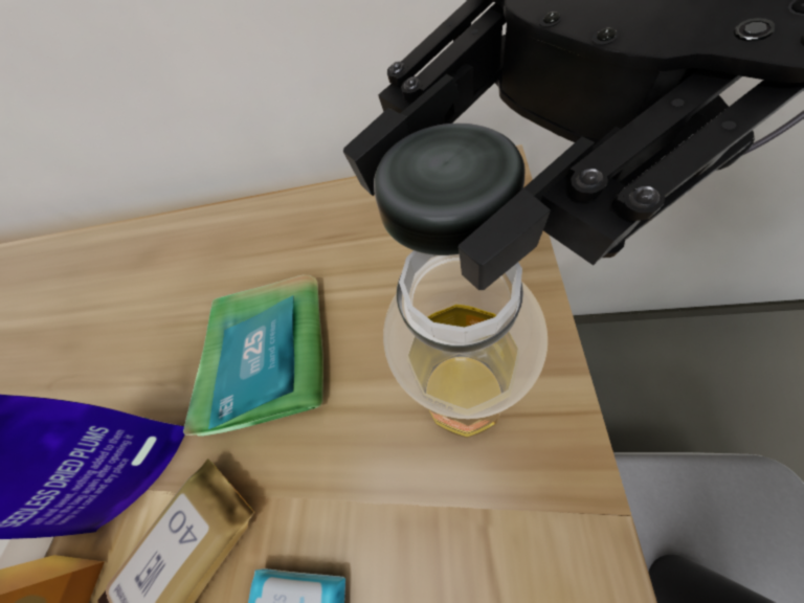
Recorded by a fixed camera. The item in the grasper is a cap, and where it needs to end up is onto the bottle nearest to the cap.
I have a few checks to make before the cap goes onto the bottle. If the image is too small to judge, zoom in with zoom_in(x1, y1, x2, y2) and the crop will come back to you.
zoom_in(340, 110, 630, 400)
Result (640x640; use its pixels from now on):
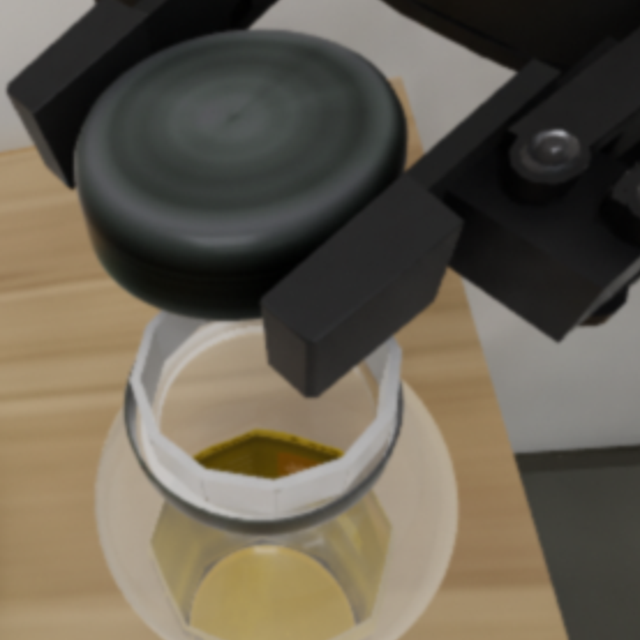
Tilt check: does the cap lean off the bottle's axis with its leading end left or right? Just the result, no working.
Left
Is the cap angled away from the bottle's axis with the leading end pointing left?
Yes
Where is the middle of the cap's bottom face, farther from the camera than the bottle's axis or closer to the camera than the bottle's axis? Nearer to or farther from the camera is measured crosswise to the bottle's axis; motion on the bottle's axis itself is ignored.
Farther
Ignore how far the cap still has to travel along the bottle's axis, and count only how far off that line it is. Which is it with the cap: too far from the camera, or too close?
Too far from the camera, 22 mm.
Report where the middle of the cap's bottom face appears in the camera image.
(234, 201)
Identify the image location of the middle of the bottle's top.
(261, 365)
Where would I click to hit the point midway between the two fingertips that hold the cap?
(160, 225)
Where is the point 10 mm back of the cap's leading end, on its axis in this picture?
(233, 138)
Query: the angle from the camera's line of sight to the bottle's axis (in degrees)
32 degrees
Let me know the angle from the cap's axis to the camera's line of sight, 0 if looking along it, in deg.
47 degrees
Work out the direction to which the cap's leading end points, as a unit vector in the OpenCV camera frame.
[0.16, 0.46, 0.87]
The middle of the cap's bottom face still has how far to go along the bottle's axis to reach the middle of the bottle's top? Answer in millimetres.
9 mm
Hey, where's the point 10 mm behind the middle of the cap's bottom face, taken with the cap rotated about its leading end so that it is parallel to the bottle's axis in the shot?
(230, 139)
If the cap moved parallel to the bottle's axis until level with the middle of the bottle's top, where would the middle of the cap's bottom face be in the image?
(238, 245)
